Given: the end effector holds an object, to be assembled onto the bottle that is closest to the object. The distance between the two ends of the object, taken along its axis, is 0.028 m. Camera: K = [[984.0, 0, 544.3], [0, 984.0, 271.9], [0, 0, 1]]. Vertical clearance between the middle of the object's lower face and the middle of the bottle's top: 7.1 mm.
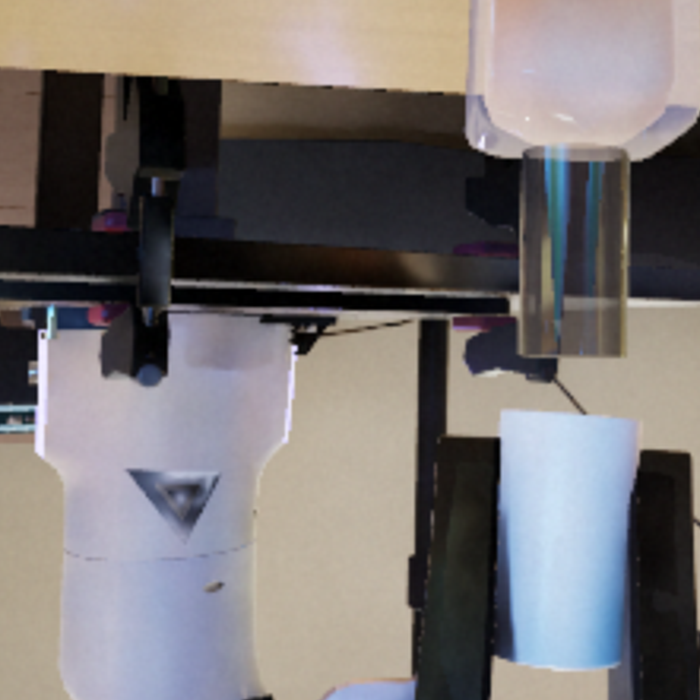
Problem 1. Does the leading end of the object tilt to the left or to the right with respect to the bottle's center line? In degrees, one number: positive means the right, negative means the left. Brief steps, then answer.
Leading end at (572, 415)
20 mm back along its center line: (559, 587)
If it were straight, that would be at (569, 584)
The difference has a component of 10.1 px to the left
At about 8.46 px/mm, that's 10.1 / 8.46 = 1.2 mm
Its tail end leans asin(1.2 / 20) = 3° that way, so its leading end points to the right
Answer: 3
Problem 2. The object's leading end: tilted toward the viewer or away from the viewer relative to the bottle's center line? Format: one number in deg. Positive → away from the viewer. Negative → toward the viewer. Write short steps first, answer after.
Leading end at (572, 415)
20 mm back along its center line: (559, 587)
If it were straight, that would be at (569, 584)
The difference has a component of 4.5 px toward the viewer
At about 2.14 px/mm, that's 4.5 / 2.14 = 2.1 mm
Its tail end leans asin(2.1 / 20) = 6° that way, so its leading end points away from the viewer
Answer: 6
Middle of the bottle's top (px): (573, 356)
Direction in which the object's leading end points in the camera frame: [0.08, -0.98, 0.17]
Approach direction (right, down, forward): [0.01, -1.00, 0.06]
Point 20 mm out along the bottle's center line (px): (571, 523)
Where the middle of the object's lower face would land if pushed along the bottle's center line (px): (572, 356)
